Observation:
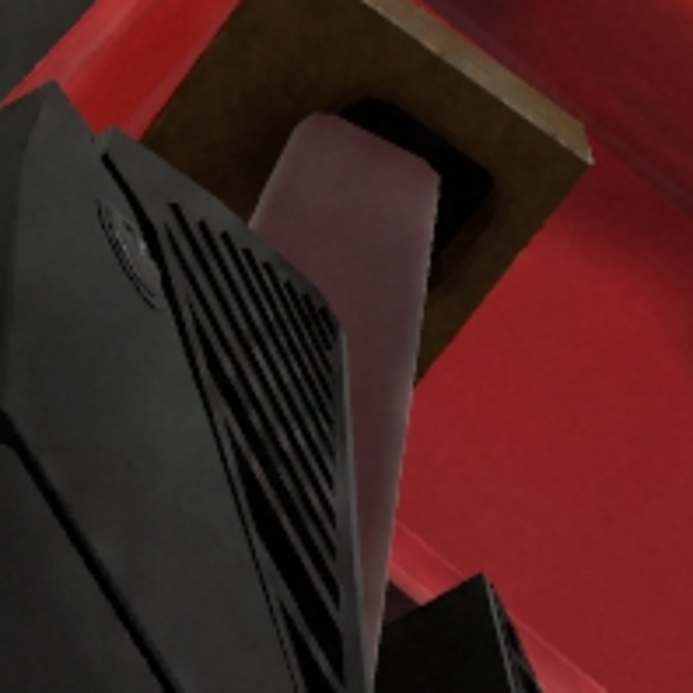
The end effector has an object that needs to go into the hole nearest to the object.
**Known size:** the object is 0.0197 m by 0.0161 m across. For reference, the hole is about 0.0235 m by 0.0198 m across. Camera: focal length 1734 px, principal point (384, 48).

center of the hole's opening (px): (392, 198)
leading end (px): (351, 192)
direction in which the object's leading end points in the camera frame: [0.07, -0.22, 0.97]
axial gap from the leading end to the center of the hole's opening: 0.05 cm
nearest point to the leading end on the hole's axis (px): (392, 199)
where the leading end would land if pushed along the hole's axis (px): (351, 191)
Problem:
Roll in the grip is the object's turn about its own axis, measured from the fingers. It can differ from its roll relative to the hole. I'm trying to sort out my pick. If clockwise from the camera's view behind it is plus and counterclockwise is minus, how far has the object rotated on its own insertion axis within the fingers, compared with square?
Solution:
-35°
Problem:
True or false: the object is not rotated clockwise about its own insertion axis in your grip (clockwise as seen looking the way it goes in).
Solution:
True
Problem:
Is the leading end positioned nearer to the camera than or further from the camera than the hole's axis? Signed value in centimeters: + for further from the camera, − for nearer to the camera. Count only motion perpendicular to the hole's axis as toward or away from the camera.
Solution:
-0.02
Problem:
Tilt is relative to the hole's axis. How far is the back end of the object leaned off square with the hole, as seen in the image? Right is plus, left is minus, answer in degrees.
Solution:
-2°
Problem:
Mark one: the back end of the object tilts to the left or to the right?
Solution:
left
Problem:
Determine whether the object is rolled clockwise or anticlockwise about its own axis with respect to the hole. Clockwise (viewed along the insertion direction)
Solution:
anticlockwise
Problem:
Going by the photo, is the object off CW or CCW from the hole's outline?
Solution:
It's off 10° CCW.
